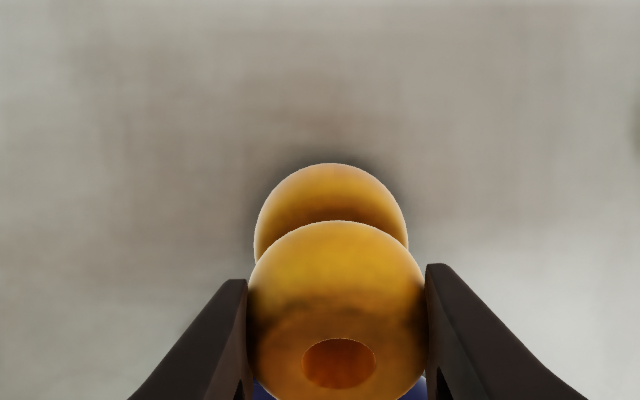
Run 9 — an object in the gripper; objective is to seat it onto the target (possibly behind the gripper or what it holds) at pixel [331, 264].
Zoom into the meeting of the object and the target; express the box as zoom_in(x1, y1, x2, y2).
zoom_in(90, 30, 460, 400)
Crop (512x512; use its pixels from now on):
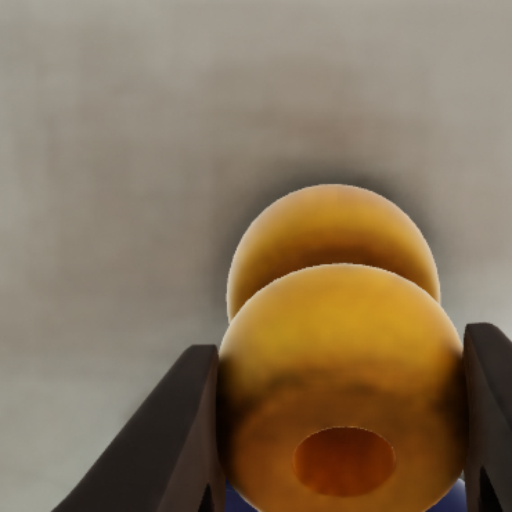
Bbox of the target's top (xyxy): [237, 234, 431, 409]
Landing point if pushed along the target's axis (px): (338, 304)

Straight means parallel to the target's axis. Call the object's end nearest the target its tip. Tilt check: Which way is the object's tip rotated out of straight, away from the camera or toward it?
The tip is rotated 14° toward the camera.

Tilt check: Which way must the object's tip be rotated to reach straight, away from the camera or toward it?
The tip must be rotated 14° away from the camera.
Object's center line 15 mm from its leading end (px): (343, 438)
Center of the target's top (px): (334, 324)
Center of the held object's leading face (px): (340, 343)

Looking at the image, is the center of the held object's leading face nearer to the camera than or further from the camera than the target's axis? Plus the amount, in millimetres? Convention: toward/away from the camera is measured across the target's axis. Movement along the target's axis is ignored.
Nearer, 2.8 mm

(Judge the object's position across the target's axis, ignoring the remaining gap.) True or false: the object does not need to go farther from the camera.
False
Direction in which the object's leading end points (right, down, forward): [-0.01, -0.59, 0.81]
